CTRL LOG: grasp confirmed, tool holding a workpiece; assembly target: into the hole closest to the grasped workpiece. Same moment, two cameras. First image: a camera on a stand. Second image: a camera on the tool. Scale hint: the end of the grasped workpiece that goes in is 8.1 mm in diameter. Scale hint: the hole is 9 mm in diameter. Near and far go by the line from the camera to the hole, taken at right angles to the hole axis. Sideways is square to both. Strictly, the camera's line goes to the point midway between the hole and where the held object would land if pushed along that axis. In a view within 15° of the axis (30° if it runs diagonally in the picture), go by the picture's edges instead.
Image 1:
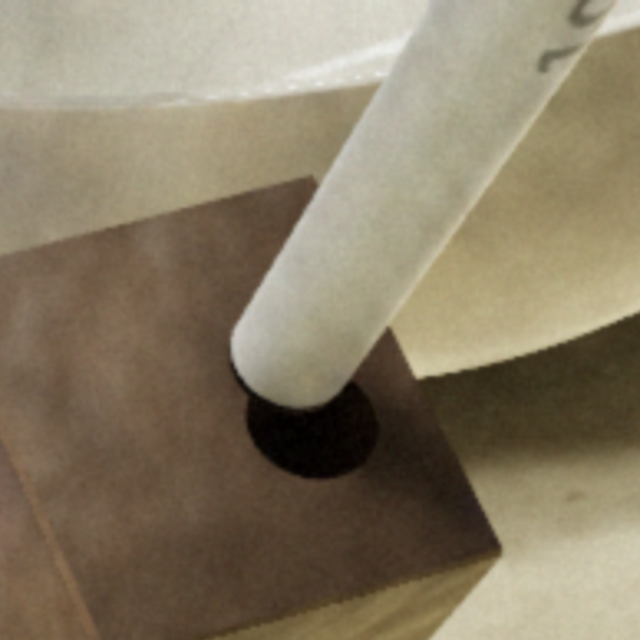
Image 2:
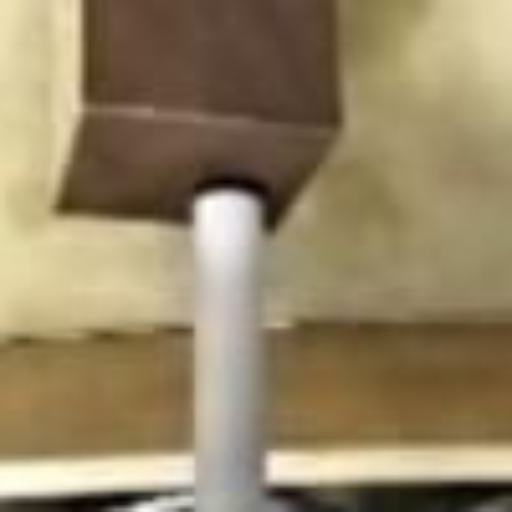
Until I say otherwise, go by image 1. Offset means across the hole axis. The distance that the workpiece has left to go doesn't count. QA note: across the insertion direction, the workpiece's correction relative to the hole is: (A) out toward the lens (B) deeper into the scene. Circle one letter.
A
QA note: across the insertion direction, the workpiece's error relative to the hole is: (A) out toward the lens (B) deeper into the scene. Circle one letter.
B
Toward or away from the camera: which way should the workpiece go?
Toward the camera
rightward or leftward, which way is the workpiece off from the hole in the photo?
leftward
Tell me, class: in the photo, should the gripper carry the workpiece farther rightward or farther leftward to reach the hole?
It should carry it farther rightward.
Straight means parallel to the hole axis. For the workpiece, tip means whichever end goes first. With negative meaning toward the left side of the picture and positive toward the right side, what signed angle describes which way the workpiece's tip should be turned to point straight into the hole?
+2°
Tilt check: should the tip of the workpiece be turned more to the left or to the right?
right
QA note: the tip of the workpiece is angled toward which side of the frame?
Left
